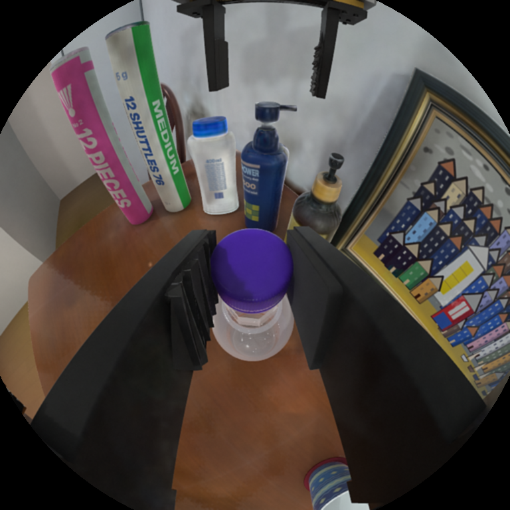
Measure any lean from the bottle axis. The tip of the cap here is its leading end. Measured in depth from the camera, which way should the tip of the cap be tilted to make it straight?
Away from the camera

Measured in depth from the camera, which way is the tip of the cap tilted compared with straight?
Toward the camera

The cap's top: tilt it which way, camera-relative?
Toward the camera.

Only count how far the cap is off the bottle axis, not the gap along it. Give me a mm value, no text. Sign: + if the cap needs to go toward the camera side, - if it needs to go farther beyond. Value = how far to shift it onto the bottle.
5.0
